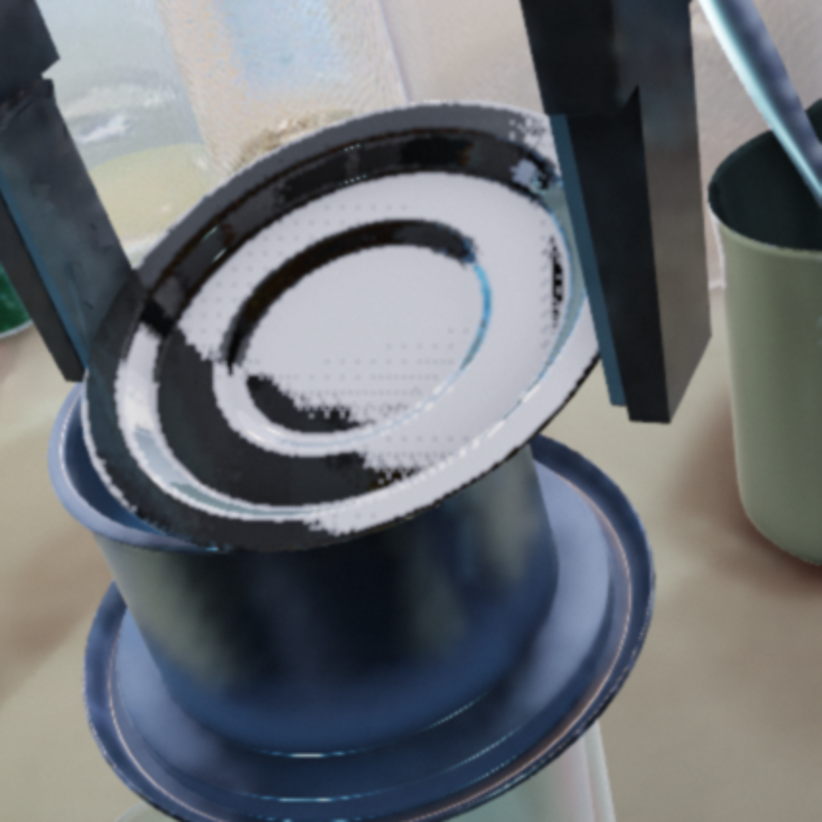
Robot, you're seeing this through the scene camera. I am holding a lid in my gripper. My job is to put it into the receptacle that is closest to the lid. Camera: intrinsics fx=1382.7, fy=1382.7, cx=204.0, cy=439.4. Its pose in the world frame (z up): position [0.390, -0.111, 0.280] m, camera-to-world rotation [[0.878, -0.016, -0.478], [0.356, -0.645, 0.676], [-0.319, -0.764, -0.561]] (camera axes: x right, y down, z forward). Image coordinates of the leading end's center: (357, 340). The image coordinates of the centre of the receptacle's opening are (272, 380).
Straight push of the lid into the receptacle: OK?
Not yet. Swing the lid's upper end 9.4° to the right and 10.0° away from the viewer, pivoting on its leading end. Shift the lid 12.8 mm to the left and 16.6 mm away from the viewer. Then push it straight in.

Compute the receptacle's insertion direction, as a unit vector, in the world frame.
[0.00, 0.00, -1.00]

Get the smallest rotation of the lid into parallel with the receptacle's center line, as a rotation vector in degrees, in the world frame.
[-13, 3, 0]

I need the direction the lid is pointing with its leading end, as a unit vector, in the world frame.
[0.06, 0.23, -0.97]

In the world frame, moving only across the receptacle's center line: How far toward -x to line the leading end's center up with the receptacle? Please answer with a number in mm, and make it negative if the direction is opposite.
19.2

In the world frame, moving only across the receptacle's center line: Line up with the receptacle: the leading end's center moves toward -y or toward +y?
+y
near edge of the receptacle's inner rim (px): (311, 515)
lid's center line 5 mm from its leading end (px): (342, 315)
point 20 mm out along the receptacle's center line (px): (229, 265)
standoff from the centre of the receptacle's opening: 12.2 mm
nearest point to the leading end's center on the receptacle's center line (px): (246, 312)
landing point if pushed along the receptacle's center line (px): (380, 414)
